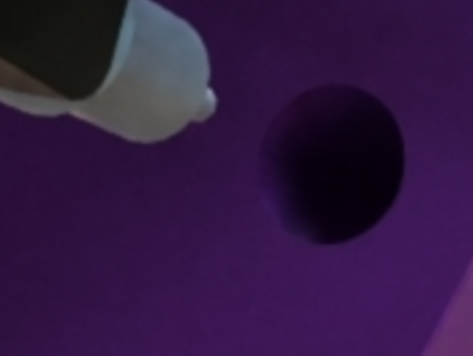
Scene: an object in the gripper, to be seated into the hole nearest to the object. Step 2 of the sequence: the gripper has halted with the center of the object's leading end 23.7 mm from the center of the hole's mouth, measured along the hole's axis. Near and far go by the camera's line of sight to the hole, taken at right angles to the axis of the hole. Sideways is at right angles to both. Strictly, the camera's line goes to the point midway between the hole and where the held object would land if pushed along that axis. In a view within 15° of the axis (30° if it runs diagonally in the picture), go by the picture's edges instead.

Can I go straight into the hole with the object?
Yes. It's lined up and straight, so guide it straight in.
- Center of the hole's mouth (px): (329, 164)
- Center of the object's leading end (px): (206, 106)
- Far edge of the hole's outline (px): (264, 133)
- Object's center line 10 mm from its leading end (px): (143, 74)
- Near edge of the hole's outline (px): (396, 195)
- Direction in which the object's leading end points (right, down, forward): [0.36, 0.03, 0.93]
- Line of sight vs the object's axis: 29°
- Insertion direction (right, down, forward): [0.38, 0.02, 0.92]
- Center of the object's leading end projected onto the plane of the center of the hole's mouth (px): (330, 165)
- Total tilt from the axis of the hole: 1°
